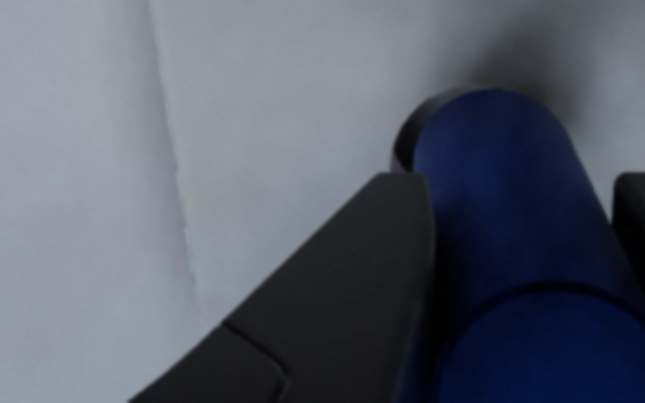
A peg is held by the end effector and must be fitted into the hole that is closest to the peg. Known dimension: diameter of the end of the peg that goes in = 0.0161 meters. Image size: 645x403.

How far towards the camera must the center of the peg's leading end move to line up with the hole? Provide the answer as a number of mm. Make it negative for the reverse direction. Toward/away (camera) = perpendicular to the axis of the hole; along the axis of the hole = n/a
-1.7

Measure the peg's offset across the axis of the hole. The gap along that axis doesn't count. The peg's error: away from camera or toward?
Toward the camera.

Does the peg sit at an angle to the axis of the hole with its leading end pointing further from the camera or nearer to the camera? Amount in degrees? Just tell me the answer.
Further, 1 degree
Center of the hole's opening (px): [474, 165]
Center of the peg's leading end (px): [494, 164]
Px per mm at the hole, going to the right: 9.7
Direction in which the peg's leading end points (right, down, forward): [0.04, -0.15, 0.99]
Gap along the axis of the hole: 5.7 mm
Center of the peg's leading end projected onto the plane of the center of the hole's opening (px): [489, 146]
